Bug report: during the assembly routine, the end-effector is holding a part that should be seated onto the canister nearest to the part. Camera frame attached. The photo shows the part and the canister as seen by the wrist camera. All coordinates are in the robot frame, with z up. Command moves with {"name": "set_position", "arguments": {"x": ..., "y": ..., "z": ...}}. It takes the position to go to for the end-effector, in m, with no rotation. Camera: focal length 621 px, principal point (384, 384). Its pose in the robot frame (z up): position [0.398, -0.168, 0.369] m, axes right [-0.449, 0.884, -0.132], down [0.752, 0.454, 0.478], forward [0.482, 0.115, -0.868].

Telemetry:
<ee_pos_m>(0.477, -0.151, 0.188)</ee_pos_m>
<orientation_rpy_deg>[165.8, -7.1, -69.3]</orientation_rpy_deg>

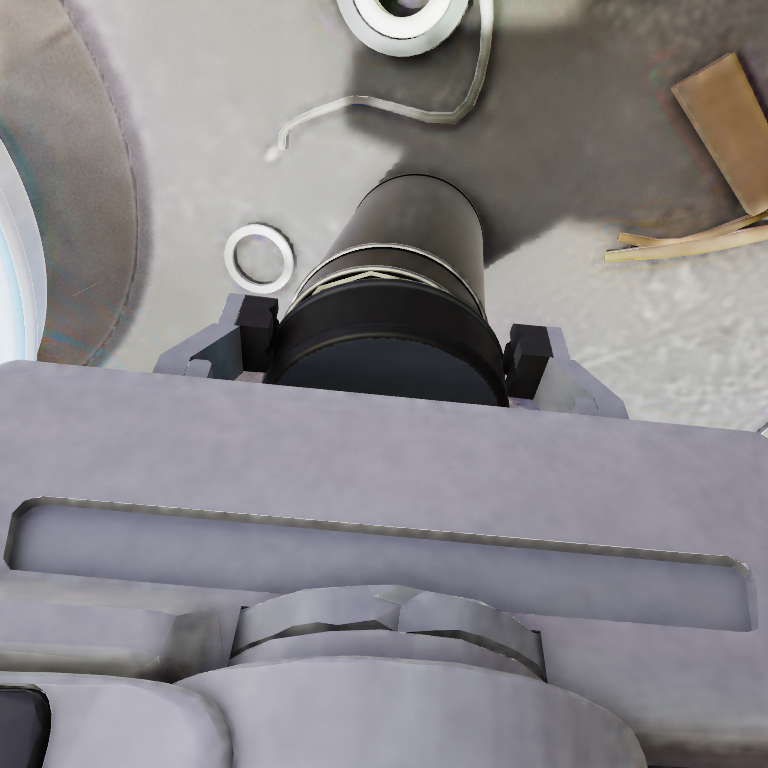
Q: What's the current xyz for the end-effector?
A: (0.477, -0.151, 0.188)

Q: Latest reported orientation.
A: [165.8, -7.1, -69.3]
